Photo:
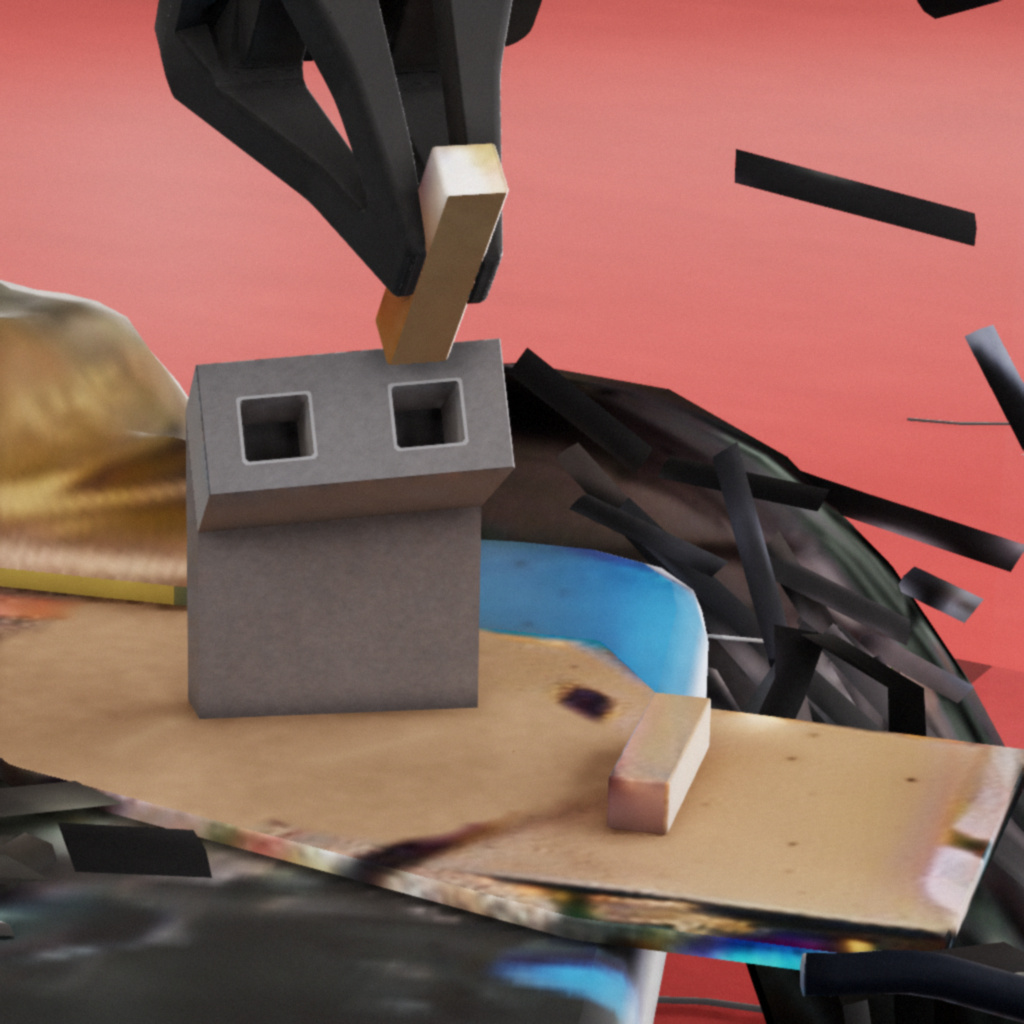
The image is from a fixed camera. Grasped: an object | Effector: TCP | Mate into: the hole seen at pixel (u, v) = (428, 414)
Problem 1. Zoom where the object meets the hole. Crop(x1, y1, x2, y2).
crop(310, 130, 630, 450)
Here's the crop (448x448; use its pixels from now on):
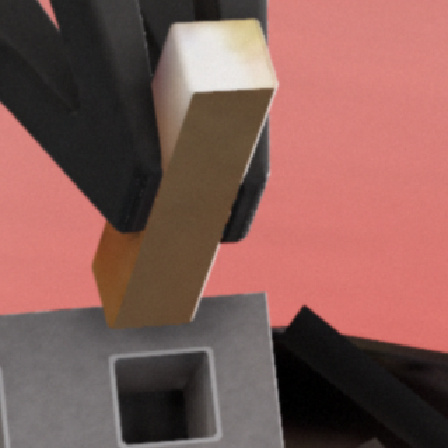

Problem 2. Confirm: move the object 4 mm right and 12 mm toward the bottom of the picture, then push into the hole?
No. Swing the object's tail end 6° left and 25° toward the bottom of the picture, pivoting on its leading end. Twist it 3° clockwise, as seen from its tail end. Then make that move, and guide it straight in.

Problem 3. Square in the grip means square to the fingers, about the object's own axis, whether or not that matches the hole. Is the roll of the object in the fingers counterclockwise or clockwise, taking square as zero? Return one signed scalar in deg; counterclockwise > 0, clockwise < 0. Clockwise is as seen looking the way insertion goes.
-2

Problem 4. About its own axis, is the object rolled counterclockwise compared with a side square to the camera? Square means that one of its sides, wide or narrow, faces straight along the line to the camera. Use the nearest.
yes

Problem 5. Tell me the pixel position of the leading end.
(141, 295)

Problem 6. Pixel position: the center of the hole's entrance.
(165, 397)

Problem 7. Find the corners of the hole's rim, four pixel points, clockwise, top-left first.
(113, 359), (207, 350), (217, 436), (122, 445)

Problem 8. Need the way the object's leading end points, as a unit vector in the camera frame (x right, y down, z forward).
[-0.23, 0.54, 0.81]

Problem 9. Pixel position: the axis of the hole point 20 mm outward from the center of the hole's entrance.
(182, 371)

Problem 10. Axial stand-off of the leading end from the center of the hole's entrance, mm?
Can't tell exactly from nearly end-on: probably 0 to 28 mm. A side view would help.

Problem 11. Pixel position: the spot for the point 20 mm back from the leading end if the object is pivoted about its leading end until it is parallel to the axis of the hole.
(157, 265)

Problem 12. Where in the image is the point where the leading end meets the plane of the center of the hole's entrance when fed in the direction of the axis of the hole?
(136, 304)
